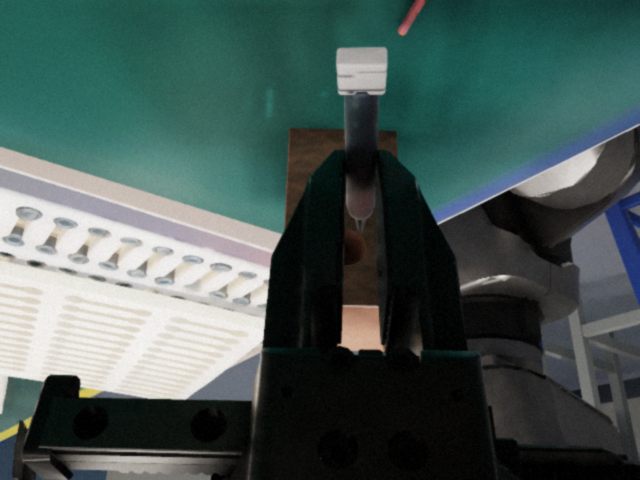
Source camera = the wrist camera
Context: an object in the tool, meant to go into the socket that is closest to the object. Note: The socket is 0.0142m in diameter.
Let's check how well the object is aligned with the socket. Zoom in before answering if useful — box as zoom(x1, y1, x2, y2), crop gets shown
zoom(290, 160, 430, 300)
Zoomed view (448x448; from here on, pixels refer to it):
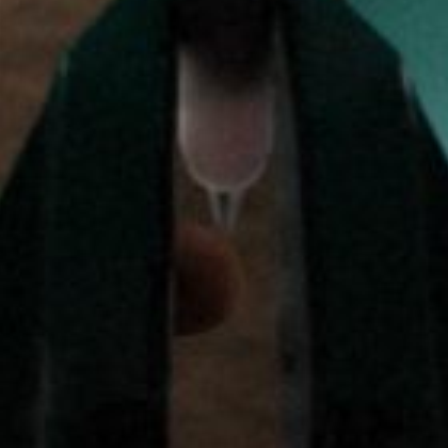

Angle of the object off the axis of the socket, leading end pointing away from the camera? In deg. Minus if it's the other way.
9

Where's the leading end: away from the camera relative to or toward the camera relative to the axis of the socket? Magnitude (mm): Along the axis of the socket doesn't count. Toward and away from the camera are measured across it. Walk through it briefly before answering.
Leading end at [225, 231], socket at [180, 278]
Gap along the axis ≈ 5.8 mm
Pushed straight in, it lands at [221, 254]
Its miss has a component of 29.3 px away from the camera
Scale that way ≈ 7.92 px/mm
Offset = 29.3 / 7.92 = 3.7 mm
=> away, 3.7 mm

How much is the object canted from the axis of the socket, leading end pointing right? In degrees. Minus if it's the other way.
3

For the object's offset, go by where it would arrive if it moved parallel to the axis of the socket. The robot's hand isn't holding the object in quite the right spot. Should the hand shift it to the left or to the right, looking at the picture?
It should shift it to the left.

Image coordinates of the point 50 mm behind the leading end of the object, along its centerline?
[226, 40]

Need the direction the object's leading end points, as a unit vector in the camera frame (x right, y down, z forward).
[0.06, 0.32, 0.95]

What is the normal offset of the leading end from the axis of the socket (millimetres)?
5.5 mm
